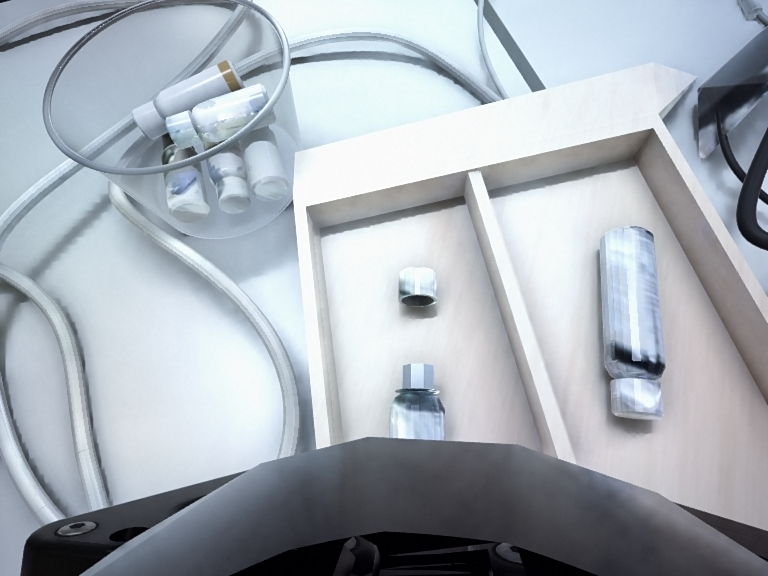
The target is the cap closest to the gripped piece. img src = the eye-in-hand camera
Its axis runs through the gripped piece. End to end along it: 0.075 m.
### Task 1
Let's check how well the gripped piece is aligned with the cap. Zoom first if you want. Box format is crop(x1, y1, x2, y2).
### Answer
crop(340, 270, 580, 510)
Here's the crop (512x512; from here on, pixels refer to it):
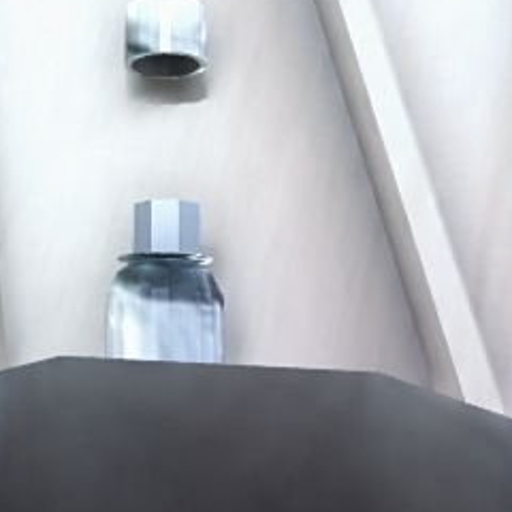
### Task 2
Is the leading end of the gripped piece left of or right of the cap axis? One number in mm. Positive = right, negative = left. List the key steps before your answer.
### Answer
Leading end at (167,206), cap at (165,65)
Gap along the axis ≈ 31.8 mm
Pushed straight in, it lands at (166,50)
Its miss has a component of 0.6 px right
Scale that way ≈ 4.81 px/mm
Offset = 0.6 / 4.81 = 0.1 mm
Answer: 0.1
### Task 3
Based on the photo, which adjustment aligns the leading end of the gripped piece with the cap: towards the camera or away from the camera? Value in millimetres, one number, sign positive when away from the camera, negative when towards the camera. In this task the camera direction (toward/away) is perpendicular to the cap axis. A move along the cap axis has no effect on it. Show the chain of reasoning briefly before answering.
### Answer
Leading end at (167,206), cap at (165,65)
Gap along the axis ≈ 31.8 mm
Pushed straight in, it lands at (166,50)
Its miss has a component of 14.7 px towards the camera
Scale that way ≈ 1.63 px/mm
Offset = 14.7 / 1.63 = 9.0 mm
Answer: 9.0
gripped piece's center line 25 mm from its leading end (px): (168,344)
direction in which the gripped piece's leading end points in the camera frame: [0.02, -0.92, 0.38]
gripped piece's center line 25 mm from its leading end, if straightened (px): (168,344)
